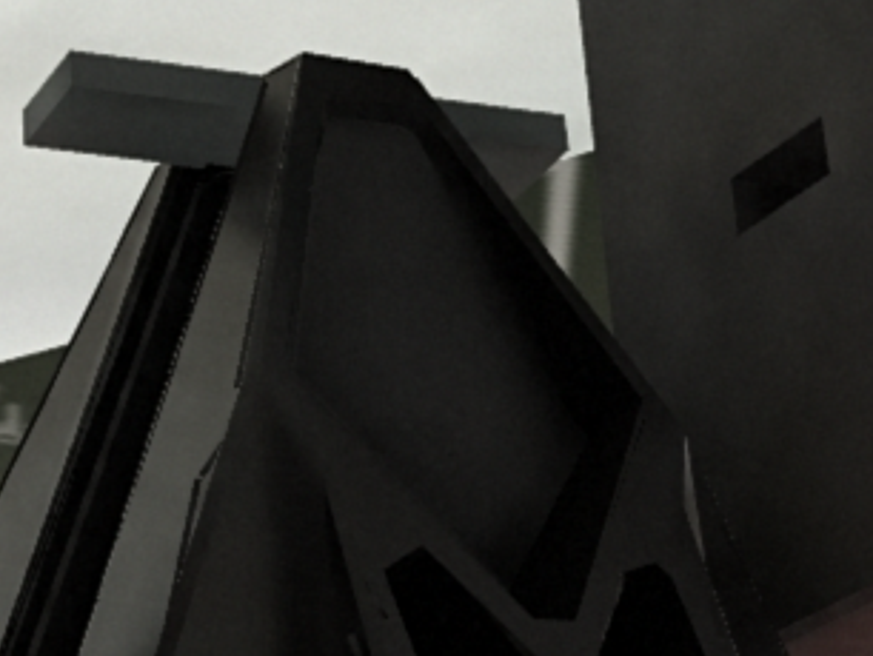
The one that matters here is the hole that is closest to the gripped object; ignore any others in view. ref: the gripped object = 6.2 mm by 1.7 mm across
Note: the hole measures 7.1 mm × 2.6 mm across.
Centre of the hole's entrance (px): (779, 176)
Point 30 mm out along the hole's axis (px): (116, 87)
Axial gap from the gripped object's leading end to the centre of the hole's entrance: 6 mm

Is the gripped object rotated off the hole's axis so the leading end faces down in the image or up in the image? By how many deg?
1° up

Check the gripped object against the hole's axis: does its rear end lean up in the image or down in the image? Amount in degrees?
1° down

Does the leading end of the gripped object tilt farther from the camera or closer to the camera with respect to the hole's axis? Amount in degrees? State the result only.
1° farther

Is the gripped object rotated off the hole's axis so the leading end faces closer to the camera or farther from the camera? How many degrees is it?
1° farther
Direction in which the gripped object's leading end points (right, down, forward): [0.87, 0.18, 0.46]
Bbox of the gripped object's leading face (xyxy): [503, 115, 576, 206]
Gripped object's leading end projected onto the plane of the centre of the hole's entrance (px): (649, 175)
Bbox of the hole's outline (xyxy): [730, 115, 830, 236]
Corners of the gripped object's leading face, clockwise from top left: (503, 170), (571, 115), (576, 151), (507, 206)
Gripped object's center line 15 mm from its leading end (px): (229, 123)

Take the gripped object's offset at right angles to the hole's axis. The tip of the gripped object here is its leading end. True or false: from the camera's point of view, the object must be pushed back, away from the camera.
False

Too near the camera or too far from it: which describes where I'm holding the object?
Too far from it.
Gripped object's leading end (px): (539, 161)
